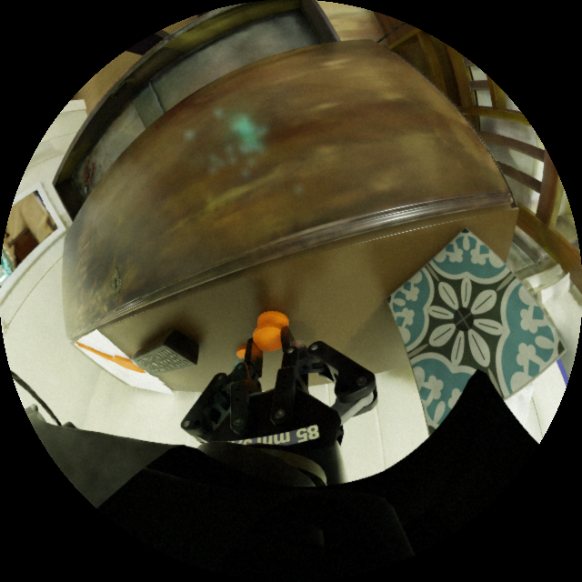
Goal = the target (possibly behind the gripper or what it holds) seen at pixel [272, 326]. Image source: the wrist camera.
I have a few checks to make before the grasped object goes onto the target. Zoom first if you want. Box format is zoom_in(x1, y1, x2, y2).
zoom_in(240, 280, 340, 380)
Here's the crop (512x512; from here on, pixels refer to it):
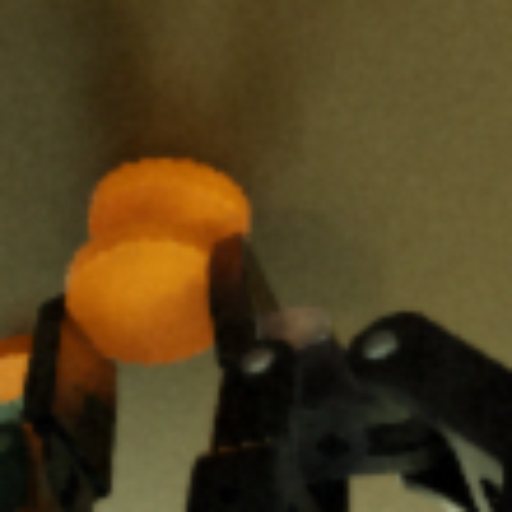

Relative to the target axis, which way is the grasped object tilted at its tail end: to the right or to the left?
Right

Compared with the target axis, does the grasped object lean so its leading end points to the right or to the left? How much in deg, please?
6 deg left

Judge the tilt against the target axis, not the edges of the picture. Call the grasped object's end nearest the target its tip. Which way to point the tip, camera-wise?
Toward the camera.

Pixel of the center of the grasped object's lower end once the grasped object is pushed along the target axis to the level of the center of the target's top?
[155, 233]

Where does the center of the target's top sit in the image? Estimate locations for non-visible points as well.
[167, 235]

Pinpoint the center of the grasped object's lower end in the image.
[150, 283]

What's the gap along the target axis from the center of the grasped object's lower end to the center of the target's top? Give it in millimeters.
12 mm

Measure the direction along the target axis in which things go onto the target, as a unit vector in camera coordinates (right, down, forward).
[0.01, -0.68, 0.74]

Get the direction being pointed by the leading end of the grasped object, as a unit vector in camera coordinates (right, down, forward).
[-0.12, -0.49, 0.86]

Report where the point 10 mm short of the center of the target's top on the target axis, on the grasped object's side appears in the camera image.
[164, 276]

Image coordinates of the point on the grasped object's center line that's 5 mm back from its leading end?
[151, 301]

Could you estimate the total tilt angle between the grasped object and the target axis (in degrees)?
15
